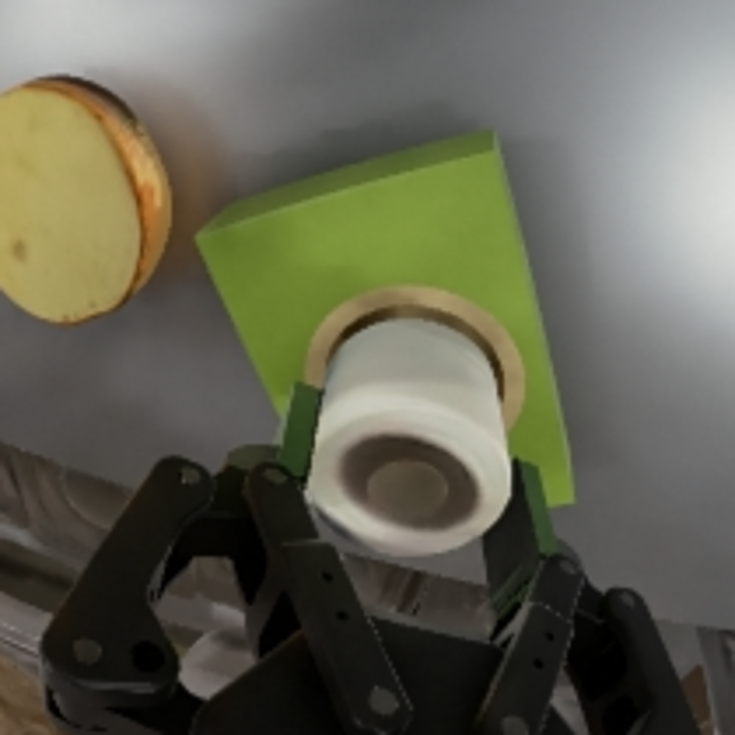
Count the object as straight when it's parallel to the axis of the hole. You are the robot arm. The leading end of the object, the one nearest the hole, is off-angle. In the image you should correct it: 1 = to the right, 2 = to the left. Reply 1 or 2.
1
